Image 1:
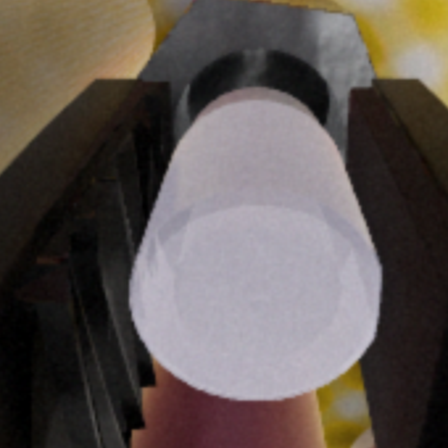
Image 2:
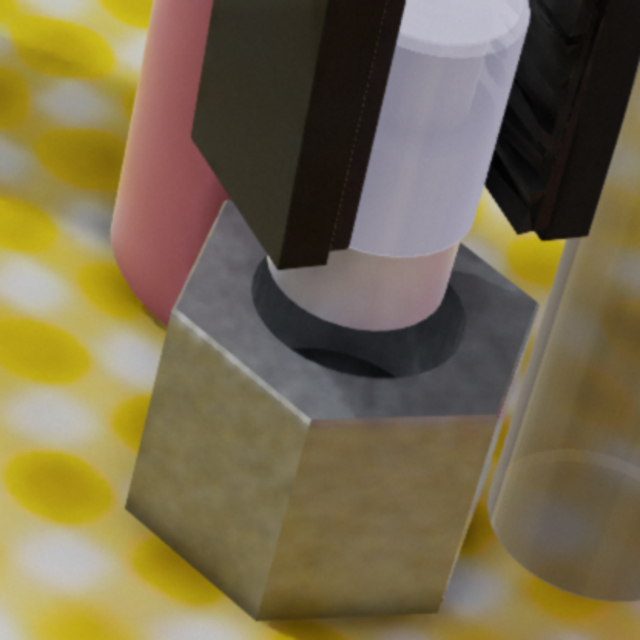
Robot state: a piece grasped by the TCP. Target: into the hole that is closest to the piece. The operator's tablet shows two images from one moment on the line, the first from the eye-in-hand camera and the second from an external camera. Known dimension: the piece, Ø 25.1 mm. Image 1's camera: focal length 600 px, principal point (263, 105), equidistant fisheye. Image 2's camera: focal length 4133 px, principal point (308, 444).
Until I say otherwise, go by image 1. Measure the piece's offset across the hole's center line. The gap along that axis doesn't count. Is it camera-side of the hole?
No.
